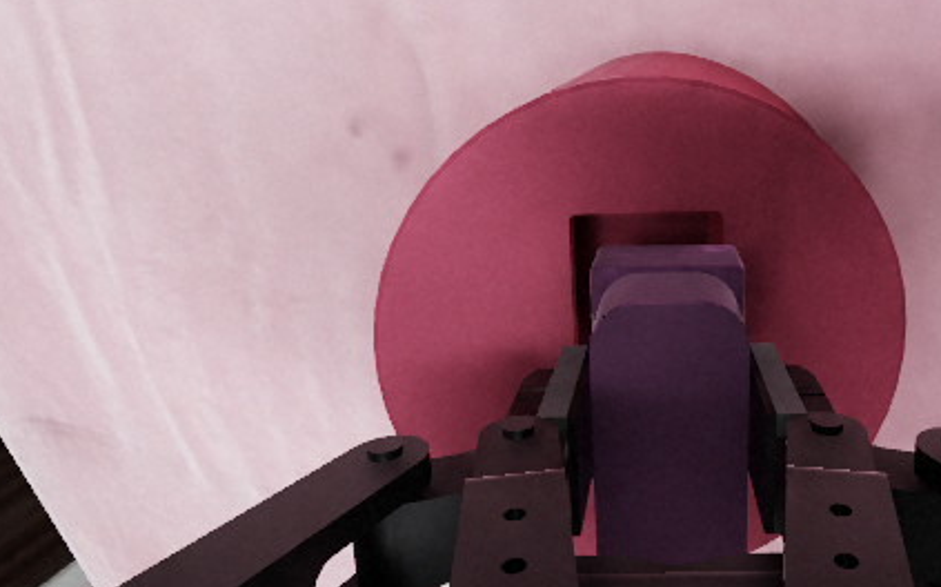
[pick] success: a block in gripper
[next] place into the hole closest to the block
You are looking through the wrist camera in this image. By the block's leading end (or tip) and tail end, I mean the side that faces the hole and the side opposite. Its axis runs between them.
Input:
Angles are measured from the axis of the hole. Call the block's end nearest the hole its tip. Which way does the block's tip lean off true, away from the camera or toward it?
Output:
Away

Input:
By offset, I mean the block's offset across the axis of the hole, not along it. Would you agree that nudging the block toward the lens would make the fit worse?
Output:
No

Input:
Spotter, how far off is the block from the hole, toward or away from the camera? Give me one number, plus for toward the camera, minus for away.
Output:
-6 mm

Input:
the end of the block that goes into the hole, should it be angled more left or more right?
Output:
left

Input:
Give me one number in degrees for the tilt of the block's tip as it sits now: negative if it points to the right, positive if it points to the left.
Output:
-5°

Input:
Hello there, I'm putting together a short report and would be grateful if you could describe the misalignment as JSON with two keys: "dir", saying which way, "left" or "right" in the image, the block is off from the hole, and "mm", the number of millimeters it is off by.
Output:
{"dir": "right", "mm": 3}

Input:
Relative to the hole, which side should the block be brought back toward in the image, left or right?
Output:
Left
